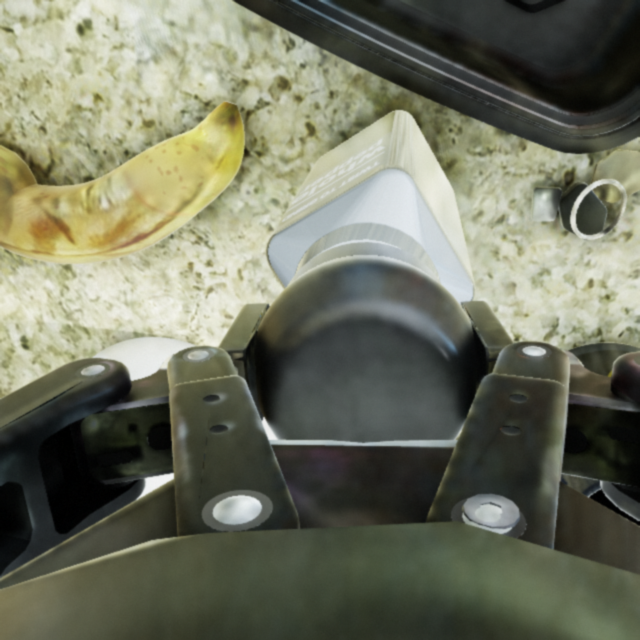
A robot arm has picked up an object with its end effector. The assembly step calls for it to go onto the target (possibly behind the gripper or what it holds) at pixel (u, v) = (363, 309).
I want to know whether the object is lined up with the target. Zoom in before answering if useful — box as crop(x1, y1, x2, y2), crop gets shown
crop(150, 100, 510, 460)
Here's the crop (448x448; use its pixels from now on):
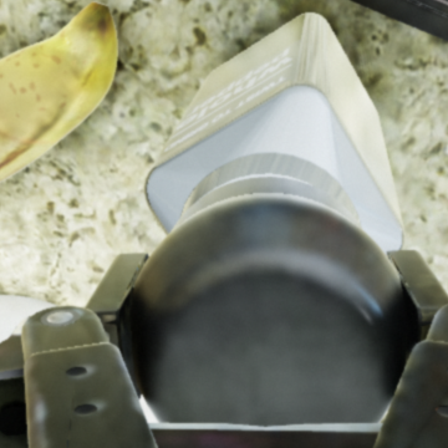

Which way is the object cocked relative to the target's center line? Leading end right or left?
left

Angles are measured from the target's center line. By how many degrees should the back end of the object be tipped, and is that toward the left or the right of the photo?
4°, toward the left.

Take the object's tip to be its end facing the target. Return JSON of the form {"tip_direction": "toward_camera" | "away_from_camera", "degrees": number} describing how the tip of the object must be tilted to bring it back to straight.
{"tip_direction": "toward_camera", "degrees": 6}

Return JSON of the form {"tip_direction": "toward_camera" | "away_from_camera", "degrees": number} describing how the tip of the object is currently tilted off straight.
{"tip_direction": "away_from_camera", "degrees": 6}

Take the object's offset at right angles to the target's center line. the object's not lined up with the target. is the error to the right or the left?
to the right

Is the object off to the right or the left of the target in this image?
The right

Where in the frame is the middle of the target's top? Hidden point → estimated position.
(265,260)

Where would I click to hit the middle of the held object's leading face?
(266,279)

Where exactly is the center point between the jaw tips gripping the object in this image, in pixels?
(266,289)

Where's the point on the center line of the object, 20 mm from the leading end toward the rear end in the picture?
(267,318)

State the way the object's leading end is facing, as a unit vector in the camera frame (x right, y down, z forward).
[0.06, -0.38, 0.92]

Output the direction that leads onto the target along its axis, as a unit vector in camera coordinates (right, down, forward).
[0.13, -0.46, 0.88]

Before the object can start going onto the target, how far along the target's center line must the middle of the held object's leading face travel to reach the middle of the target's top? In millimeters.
6 mm

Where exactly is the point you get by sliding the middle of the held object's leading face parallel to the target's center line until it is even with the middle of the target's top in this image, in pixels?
(268,267)

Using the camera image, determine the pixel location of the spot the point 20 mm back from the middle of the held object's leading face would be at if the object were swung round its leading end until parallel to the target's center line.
(259,327)
